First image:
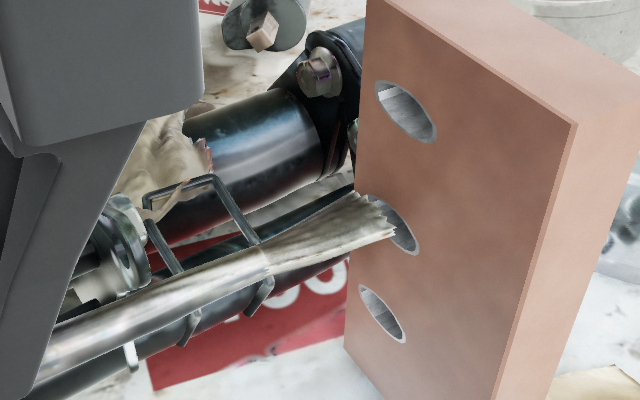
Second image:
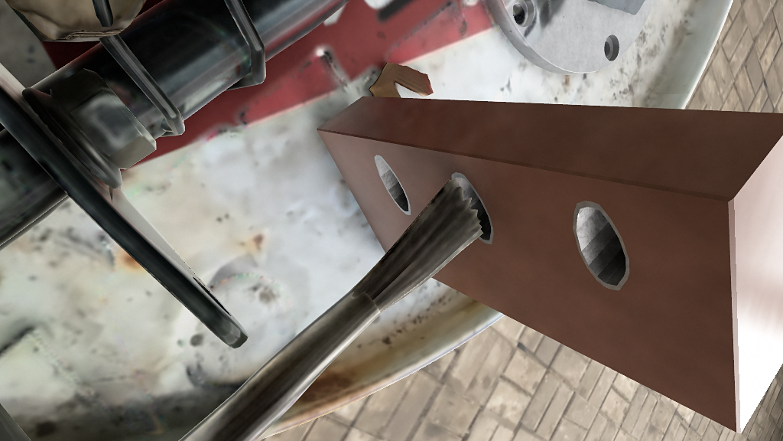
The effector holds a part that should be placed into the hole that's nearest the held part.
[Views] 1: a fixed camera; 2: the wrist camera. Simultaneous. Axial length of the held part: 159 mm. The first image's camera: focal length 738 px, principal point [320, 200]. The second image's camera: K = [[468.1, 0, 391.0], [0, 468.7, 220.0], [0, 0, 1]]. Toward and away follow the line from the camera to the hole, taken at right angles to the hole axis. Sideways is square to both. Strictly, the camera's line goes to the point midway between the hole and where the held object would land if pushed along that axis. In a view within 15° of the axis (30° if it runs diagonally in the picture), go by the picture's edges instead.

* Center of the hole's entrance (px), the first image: [391, 223]
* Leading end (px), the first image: [376, 211]
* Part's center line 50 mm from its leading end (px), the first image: [177, 294]
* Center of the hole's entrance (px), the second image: [473, 210]
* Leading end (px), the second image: [468, 204]
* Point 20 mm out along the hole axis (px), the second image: [412, 266]
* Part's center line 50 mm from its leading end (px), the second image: [287, 365]
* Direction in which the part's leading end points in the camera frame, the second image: [0.72, -0.60, 0.34]
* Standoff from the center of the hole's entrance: 2 mm
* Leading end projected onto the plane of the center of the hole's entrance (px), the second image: [474, 199]
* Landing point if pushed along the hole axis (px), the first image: [383, 208]
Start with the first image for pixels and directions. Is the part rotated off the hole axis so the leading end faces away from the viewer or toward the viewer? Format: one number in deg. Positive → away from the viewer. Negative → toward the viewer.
-1
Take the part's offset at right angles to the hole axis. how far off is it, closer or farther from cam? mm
farther, 1 mm
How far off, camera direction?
1 mm too far from the camera.
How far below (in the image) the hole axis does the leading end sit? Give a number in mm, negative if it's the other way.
-4
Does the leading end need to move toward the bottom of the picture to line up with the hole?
Yes
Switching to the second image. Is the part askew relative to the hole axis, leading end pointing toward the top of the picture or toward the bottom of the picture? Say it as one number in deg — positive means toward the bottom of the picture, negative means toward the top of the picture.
1
